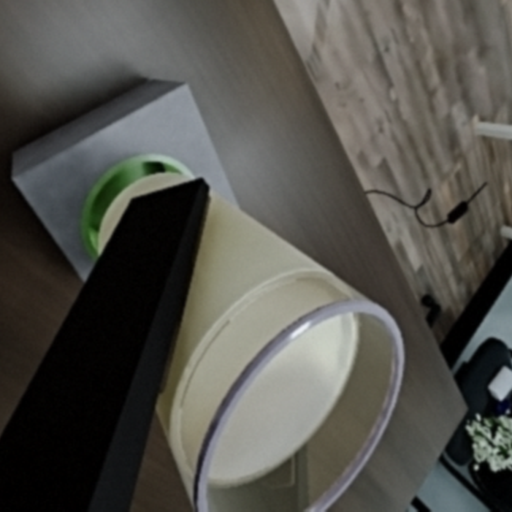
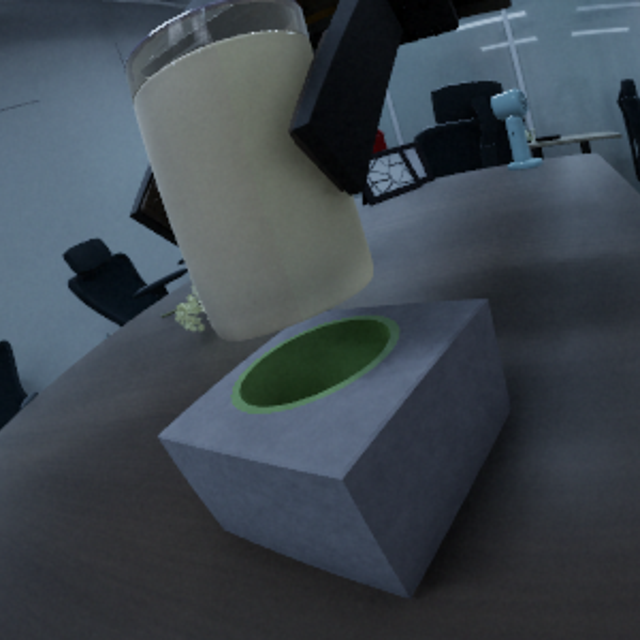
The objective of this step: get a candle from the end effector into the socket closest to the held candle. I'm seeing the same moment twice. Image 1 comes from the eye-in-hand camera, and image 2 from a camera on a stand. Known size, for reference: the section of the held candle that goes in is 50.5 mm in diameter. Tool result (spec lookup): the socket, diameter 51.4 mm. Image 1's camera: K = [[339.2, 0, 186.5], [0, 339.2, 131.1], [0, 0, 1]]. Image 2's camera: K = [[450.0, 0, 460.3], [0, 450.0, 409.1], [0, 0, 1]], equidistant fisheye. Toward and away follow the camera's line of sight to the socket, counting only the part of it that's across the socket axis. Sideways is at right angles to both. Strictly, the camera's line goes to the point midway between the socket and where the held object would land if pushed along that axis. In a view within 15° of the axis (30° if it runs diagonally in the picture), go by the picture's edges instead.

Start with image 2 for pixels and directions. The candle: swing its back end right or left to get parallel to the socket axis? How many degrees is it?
1 deg left
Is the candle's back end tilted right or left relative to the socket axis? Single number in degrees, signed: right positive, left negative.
1
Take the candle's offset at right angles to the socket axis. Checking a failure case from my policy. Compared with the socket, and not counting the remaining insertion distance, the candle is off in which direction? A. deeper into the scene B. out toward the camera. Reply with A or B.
B
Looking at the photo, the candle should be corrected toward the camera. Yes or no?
No
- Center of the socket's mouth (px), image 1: (146, 215)
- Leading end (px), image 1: (159, 229)
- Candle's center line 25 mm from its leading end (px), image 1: (185, 262)
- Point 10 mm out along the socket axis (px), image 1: (154, 224)
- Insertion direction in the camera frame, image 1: [-0.45, -0.17, 0.88]
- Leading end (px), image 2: (295, 302)
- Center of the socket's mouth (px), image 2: (312, 357)
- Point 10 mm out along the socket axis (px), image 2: (300, 329)
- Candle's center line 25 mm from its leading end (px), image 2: (267, 223)
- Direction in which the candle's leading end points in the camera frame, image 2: [0.22, 0.81, 0.54]
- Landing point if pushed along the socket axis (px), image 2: (318, 357)
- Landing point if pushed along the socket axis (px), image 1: (143, 212)
